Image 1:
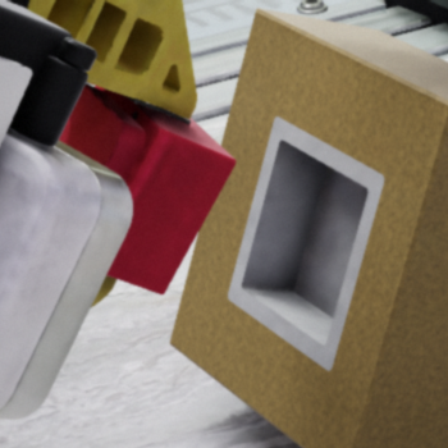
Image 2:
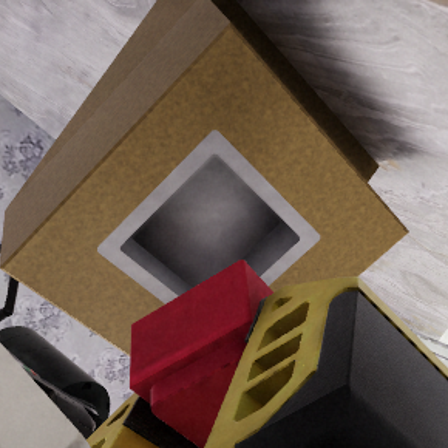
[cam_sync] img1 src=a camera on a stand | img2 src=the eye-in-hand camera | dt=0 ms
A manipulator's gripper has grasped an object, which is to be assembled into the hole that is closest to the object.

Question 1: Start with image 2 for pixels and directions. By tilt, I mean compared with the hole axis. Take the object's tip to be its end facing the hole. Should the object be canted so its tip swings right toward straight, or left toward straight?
Left

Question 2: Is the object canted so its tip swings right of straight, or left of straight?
Right

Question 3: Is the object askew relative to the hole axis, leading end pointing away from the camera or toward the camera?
toward

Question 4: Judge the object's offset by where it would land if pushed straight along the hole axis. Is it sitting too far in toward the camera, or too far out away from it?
Too far out away from it

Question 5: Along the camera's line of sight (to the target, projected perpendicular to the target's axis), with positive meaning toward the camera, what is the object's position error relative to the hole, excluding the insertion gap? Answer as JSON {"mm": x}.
{"mm": -4.0}

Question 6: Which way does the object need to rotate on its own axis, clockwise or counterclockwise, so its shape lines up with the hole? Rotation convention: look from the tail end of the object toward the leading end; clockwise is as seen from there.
counterclockwise

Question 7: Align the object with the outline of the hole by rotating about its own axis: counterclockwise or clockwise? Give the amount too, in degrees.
counterclockwise, 6°

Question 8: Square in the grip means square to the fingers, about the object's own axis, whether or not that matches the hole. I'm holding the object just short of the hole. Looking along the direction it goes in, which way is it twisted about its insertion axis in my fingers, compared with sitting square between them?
Clockwise
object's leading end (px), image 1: (169, 198)
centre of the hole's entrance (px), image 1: (302, 240)
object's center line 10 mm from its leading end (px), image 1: (130, 182)
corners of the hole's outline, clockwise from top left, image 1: (280, 138), (369, 189), (325, 346), (240, 287)
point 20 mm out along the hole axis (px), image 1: (225, 233)
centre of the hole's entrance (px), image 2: (212, 243)
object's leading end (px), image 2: (225, 331)
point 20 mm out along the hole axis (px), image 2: (227, 280)
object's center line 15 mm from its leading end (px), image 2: (230, 379)
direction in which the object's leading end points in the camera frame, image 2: [-0.10, -0.75, 0.66]
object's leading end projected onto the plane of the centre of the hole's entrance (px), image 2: (200, 261)
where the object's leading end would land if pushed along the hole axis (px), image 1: (305, 212)
